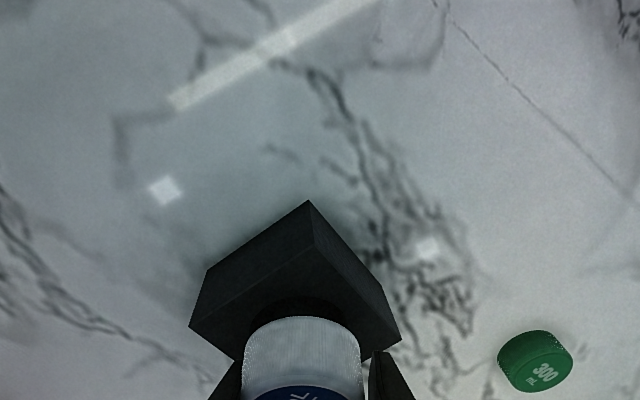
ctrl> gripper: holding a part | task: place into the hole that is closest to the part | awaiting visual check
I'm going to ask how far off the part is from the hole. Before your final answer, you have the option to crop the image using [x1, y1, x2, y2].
[170, 160, 410, 400]
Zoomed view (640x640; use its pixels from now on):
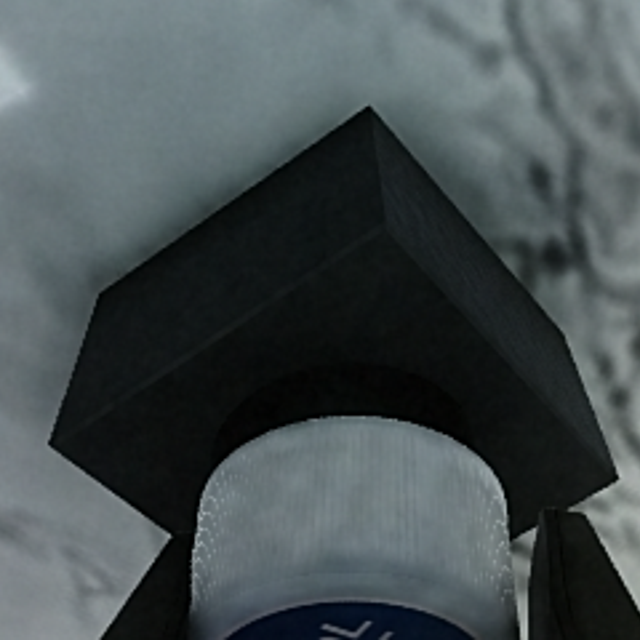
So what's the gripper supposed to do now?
Swing the part's tail end 4° to the right and 5° toward the viewer, pivoting on its leading end. Shift the part 0.7 mm to the left and 8.6 mm away from the viewer. Then guide it straight in.
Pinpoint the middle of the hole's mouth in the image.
(344, 465)
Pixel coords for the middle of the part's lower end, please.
(353, 517)
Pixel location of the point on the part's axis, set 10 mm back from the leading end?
(351, 618)
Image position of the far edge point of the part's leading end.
(358, 602)
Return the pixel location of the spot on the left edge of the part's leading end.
(201, 520)
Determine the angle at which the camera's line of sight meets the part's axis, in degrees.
56°
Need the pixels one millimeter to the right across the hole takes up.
8.4
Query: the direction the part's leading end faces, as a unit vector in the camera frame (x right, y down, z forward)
[-0.02, -0.52, 0.86]
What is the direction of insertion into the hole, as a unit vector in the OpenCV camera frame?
[-0.09, -0.44, 0.89]
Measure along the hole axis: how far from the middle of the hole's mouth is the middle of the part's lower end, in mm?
14.1 mm
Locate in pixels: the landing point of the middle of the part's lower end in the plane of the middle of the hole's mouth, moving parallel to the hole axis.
(348, 411)
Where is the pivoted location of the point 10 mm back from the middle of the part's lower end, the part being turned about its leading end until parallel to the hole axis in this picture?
(358, 612)
